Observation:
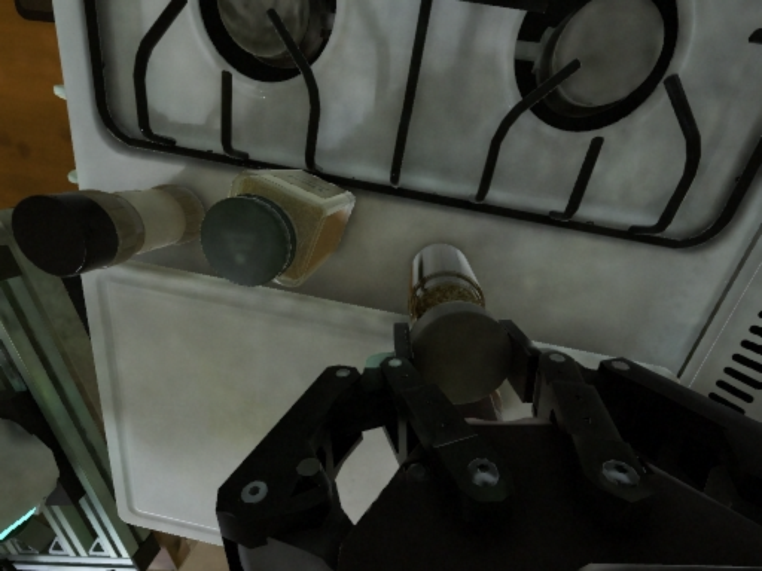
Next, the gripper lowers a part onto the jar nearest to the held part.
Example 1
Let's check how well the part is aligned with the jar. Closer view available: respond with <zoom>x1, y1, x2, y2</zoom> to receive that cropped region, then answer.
<zoom>380, 200, 580, 400</zoom>
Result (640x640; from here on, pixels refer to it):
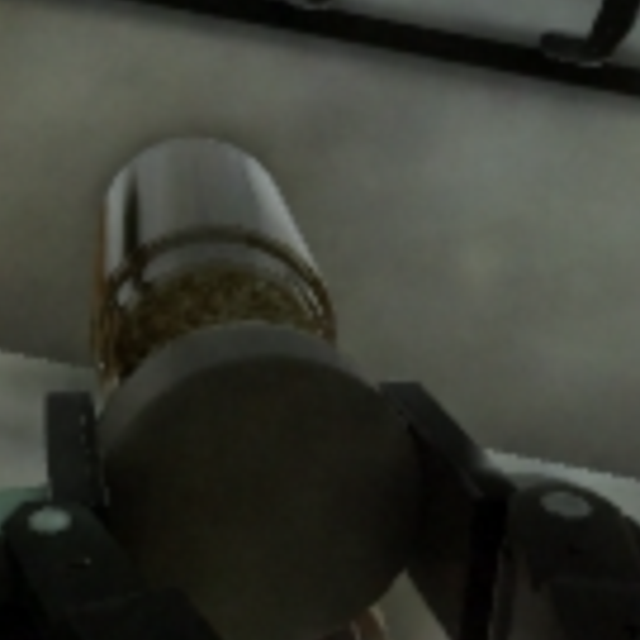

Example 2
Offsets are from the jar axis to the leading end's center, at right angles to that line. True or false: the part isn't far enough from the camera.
False

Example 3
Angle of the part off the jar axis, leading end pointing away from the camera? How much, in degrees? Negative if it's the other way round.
2

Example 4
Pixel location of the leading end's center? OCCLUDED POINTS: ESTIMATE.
(240, 467)

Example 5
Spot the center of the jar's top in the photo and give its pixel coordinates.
(216, 371)

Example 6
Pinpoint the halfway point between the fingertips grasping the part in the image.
(224, 441)

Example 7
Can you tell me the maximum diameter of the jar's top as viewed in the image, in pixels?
239 px

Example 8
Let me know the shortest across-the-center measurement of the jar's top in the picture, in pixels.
214 px

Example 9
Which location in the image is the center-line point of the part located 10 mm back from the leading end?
(255, 500)

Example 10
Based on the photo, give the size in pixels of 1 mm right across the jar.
6.1

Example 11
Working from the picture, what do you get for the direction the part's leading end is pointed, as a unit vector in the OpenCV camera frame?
[0.01, -0.28, 0.96]

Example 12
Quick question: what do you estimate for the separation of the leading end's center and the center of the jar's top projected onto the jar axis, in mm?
24.8 mm

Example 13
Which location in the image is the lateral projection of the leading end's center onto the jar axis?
(229, 442)

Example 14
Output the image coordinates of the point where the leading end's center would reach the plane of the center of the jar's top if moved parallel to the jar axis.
(226, 393)

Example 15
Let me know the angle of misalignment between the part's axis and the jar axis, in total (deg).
7°
